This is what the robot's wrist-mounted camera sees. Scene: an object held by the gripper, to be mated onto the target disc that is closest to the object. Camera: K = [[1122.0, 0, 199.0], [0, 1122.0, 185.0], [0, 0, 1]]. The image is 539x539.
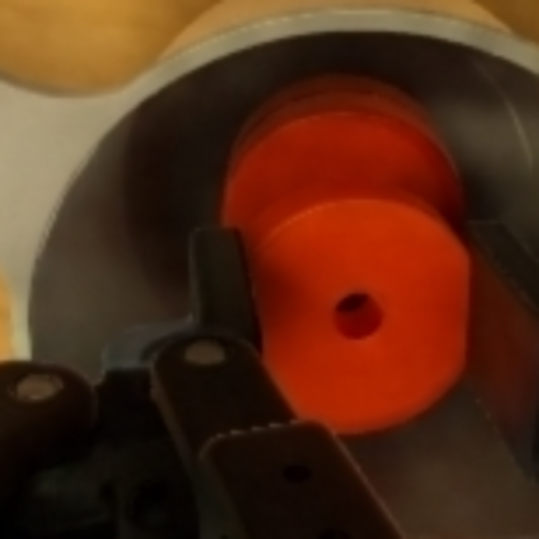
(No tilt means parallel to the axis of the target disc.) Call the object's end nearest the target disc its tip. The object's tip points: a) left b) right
a
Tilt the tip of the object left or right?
Right
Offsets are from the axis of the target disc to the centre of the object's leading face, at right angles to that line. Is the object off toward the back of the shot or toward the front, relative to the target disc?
Toward the back
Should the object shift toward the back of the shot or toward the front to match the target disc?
Toward the front
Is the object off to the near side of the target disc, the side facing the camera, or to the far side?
far
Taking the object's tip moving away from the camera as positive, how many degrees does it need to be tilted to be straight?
-4°
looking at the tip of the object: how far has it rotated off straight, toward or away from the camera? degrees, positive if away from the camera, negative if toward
+4°
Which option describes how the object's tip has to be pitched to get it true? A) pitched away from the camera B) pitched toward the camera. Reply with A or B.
B
